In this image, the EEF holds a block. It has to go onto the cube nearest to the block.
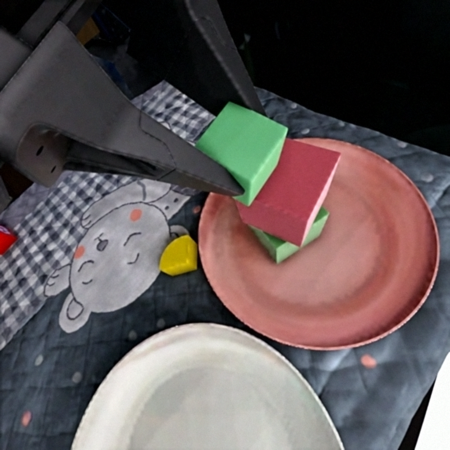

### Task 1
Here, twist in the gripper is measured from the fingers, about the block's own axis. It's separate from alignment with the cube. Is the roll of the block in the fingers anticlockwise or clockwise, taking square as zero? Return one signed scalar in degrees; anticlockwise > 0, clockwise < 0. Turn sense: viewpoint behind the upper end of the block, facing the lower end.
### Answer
-10

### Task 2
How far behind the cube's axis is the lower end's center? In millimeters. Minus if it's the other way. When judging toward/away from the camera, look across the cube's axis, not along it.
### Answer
-11.7

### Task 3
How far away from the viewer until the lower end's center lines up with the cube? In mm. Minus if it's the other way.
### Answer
11.7

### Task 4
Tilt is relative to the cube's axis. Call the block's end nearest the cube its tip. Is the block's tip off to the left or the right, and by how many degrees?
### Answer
The left, 9°

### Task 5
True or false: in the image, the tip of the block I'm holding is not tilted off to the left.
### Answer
False

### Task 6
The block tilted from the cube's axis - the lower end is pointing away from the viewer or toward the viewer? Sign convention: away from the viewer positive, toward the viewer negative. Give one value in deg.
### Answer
8

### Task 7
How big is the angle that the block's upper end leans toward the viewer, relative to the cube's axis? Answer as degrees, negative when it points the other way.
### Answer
8

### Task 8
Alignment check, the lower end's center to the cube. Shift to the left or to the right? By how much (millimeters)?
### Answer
Right, 25.2 mm

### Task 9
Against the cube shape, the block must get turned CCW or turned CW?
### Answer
CCW

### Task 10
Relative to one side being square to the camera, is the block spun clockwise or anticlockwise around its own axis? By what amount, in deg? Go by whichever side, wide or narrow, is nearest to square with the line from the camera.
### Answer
Clockwise, 33°
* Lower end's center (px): [240, 172]
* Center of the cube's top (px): [285, 171]
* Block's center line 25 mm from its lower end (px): [240, 143]
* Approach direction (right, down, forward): [0.21, 0.40, 0.89]
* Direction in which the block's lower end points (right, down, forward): [0.06, 0.27, 0.96]
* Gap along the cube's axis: 20.8 mm
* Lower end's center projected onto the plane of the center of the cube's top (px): [245, 192]
